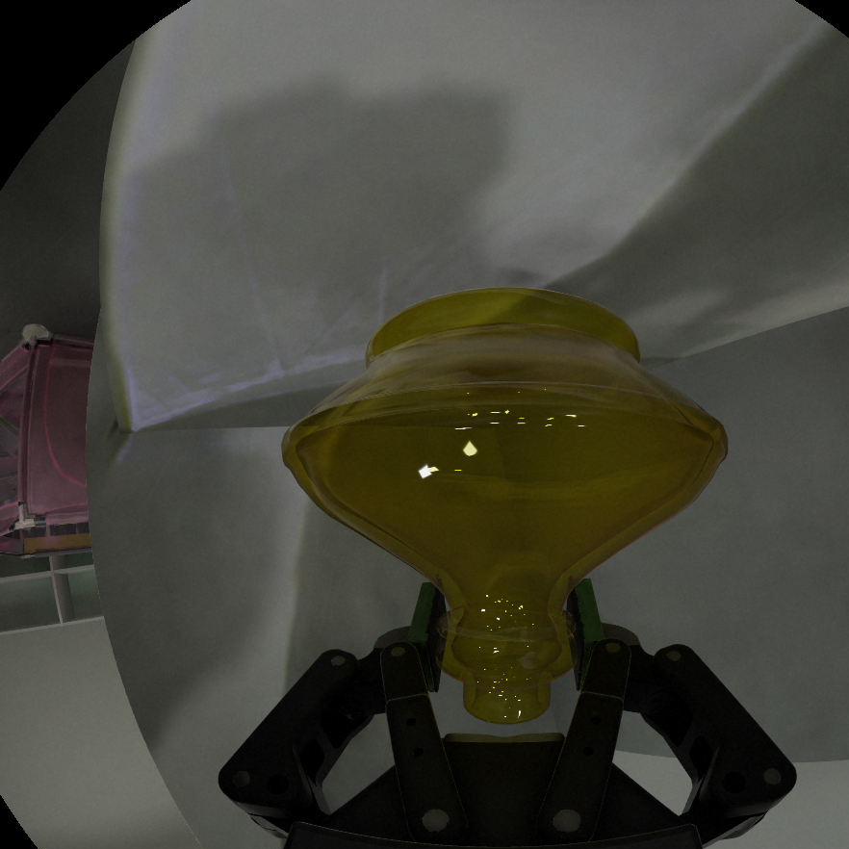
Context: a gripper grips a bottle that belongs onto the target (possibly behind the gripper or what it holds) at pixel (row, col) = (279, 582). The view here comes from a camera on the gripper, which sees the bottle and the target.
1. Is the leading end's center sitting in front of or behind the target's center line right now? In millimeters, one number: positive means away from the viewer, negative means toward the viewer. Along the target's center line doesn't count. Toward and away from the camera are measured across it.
7.6

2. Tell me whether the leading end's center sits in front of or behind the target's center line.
Behind

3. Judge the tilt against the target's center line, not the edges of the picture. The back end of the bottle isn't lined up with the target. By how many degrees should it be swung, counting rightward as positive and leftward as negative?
+11°

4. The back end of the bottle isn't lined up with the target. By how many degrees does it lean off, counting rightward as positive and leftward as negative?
-11°
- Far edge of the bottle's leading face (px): (524, 390)
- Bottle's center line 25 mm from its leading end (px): (504, 418)
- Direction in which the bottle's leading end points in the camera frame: [-0.01, -1.00, 0.04]
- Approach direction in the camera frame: [-0.21, -0.98, 0.06]
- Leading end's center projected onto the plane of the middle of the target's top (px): (493, 314)
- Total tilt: 11 degrees
